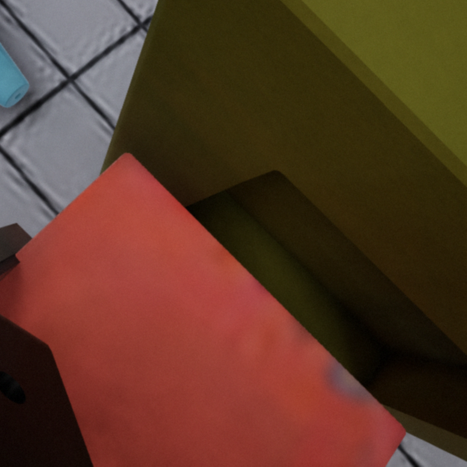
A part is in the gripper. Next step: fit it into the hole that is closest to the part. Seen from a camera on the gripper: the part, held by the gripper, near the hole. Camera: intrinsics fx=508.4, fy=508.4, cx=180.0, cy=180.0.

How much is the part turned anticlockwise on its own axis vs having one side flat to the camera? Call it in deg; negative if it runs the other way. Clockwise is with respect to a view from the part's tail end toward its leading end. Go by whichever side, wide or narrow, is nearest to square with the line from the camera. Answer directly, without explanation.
-14
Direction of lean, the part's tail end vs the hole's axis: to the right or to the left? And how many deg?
left, 1°
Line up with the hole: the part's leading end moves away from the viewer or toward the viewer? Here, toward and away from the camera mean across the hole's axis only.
toward
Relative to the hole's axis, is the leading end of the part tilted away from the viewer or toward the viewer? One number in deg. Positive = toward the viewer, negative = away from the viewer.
-2
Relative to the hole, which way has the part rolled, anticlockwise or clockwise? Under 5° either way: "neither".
neither
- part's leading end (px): [214, 288]
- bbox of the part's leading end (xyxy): [93, 141, 420, 440]
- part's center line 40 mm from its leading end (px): [90, 429]
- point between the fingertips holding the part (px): [128, 405]
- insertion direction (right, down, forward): [0.67, -0.70, 0.27]
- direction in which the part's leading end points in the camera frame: [0.67, -0.68, 0.29]
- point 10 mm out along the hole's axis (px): [301, 353]
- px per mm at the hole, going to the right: 5.0
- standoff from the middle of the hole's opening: 11 mm
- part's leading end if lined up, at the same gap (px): [299, 355]
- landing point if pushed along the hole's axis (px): [242, 255]
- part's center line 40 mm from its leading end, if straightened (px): [92, 430]
